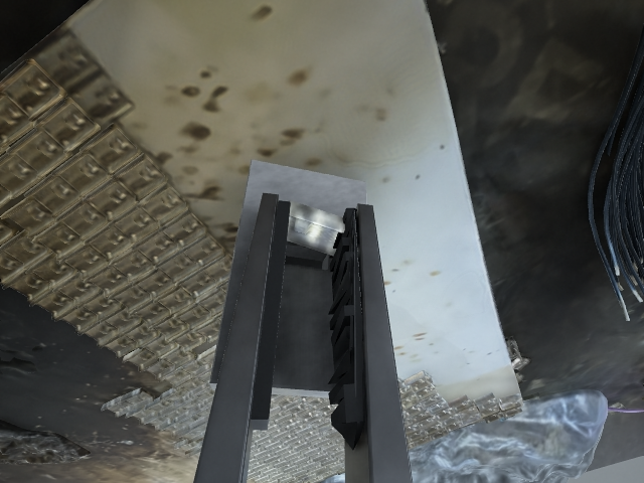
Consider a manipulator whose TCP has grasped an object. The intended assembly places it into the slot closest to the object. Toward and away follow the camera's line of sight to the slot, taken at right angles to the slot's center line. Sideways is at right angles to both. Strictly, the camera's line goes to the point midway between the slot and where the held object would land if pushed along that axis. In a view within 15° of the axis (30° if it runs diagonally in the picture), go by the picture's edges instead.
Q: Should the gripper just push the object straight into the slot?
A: Not yet. Tilt the object's rear end 7.3° right and 3.5° closer to the camera, pivoting on its leading end. Twist it 15.0° counterclockwise, as seen from its rear end. Move the object 0.1 cm left and 0.2 cm closer to the camera. Then push it straight in.
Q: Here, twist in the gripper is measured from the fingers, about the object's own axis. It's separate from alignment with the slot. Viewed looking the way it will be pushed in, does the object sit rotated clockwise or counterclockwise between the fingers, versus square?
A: clockwise
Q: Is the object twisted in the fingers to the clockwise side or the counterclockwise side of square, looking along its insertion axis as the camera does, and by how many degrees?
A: the clockwise side, 14.9 degrees
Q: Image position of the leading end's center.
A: (310, 242)
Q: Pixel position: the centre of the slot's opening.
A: (299, 256)
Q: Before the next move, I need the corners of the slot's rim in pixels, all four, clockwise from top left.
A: (270, 242), (328, 250), (328, 270), (268, 261)
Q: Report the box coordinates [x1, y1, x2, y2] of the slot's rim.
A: [268, 242, 328, 270]
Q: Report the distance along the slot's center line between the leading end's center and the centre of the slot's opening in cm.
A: 0.6 cm
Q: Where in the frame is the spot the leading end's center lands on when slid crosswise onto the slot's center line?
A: (303, 246)
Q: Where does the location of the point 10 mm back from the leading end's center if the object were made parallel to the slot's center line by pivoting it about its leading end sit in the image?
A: (318, 225)
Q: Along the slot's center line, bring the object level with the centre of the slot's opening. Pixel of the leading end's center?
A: (305, 252)
